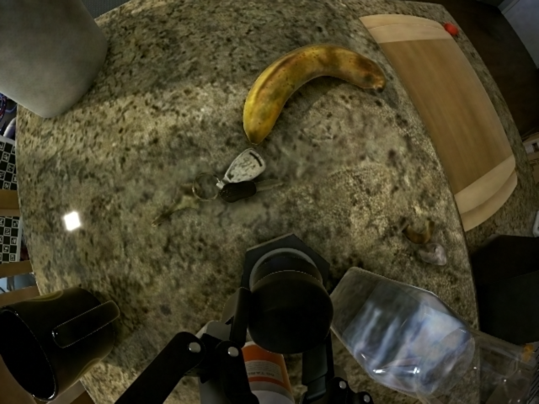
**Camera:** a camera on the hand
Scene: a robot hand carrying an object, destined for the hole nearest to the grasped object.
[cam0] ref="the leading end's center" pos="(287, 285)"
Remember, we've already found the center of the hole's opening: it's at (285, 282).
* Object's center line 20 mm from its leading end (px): (288, 306)
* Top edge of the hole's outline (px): (285, 251)
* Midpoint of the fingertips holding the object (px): (280, 313)
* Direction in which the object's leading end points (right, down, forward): [0.03, -0.34, 0.94]
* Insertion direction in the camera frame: [-0.06, 0.10, 0.99]
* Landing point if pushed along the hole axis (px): (282, 278)

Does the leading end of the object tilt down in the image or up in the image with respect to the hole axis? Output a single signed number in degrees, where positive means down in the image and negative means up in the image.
-26

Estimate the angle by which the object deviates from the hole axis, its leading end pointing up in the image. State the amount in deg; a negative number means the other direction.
26

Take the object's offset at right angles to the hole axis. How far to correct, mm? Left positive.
-2 mm

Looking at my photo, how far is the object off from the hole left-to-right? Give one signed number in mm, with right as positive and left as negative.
-2 mm

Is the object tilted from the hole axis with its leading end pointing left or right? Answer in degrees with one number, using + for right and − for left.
5

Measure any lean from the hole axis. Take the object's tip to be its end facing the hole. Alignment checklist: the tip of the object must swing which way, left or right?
left

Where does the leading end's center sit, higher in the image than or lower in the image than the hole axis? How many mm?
Higher, 4 mm

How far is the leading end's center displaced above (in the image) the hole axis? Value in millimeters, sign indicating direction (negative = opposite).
4
